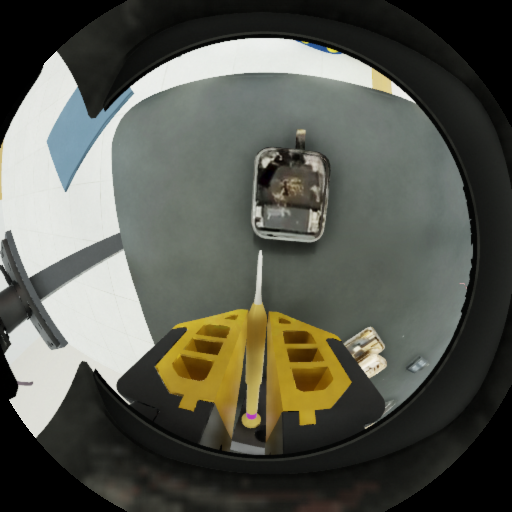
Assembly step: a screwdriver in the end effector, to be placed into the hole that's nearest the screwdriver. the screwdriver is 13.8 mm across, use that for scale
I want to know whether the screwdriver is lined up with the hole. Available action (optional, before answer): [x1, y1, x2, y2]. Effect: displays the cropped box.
[190, 370, 290, 470]
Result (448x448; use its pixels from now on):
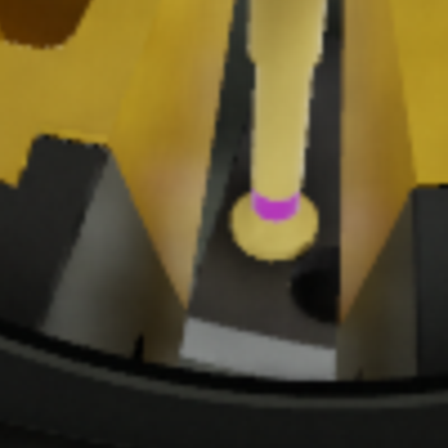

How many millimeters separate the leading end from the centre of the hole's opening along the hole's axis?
3.6 mm

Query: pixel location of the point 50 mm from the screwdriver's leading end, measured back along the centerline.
(285,45)

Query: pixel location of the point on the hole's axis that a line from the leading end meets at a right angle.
(339,279)

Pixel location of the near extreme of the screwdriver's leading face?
(258,260)

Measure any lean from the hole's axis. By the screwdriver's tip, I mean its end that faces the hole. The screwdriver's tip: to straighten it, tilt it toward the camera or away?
Away, by 9°.

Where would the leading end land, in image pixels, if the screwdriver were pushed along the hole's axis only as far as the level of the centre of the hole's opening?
(271,236)

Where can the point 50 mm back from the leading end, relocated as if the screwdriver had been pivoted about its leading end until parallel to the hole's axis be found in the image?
(312,99)

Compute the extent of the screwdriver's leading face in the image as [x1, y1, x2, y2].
[231, 198, 316, 263]

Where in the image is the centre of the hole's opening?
(335,285)

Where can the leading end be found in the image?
(273,230)

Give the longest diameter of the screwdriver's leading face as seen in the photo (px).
85 px

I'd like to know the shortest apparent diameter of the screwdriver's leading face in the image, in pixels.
64 px

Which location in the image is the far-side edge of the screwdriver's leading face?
(288,200)

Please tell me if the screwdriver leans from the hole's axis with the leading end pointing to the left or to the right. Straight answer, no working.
right

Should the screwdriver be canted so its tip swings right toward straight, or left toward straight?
Left

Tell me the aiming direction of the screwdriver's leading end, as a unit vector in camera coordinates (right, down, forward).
[-0.04, 0.98, 0.19]

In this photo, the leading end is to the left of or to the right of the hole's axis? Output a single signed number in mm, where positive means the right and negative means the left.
-13.1

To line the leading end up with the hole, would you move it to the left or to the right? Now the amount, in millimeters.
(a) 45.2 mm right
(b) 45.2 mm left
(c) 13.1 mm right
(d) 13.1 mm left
c

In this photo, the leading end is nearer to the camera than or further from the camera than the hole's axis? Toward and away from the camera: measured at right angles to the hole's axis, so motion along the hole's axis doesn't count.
further

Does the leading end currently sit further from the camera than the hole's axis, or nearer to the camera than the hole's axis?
further
